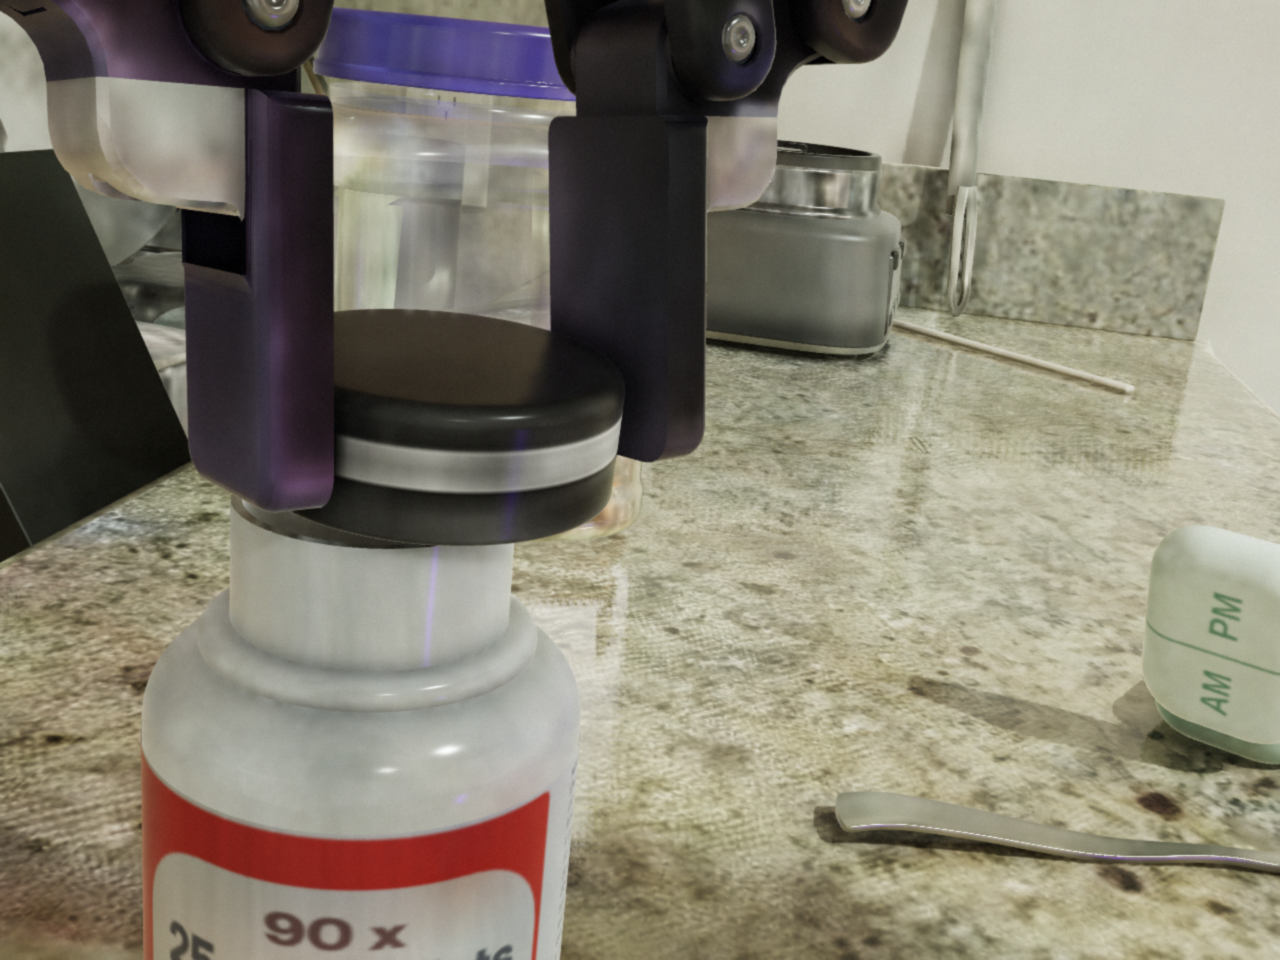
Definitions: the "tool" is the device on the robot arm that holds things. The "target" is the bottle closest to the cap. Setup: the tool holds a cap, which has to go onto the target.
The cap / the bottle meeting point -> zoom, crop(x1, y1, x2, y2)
crop(60, 140, 810, 890)
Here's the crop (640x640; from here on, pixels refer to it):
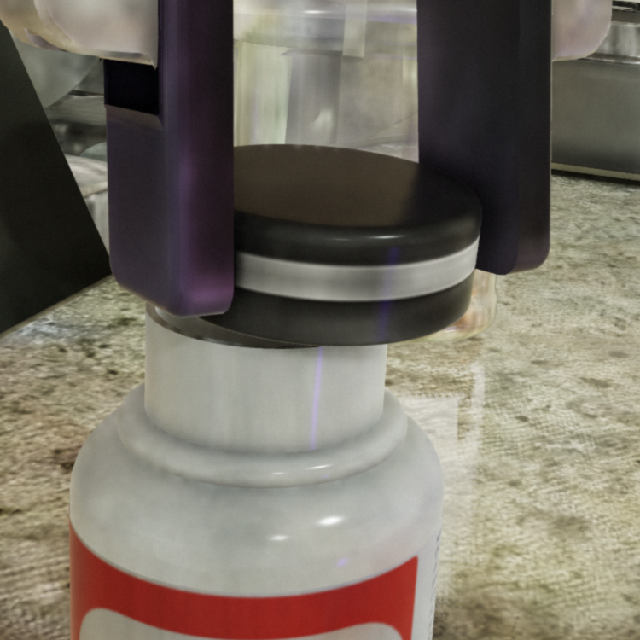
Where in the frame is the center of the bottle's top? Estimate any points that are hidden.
(269, 306)
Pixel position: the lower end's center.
(318, 286)
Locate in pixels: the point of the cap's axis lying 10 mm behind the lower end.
(324, 214)
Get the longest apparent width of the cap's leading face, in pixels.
311 px
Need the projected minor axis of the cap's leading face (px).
108 px
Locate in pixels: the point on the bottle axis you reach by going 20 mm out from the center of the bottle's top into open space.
(275, 157)
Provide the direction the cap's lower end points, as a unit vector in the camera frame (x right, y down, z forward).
[-0.12, 0.93, 0.34]
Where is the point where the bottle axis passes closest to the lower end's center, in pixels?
(270, 281)
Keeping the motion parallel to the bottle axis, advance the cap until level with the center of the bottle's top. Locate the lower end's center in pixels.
(317, 312)
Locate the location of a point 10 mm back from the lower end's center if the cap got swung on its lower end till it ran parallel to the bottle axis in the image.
(322, 212)
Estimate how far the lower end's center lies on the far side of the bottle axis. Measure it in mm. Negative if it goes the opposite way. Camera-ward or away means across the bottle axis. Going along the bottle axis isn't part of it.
-1.7
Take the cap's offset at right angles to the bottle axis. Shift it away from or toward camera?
Away
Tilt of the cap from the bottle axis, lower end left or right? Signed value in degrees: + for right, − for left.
-1
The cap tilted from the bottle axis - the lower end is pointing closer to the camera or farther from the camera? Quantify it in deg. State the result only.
farther, 3 deg
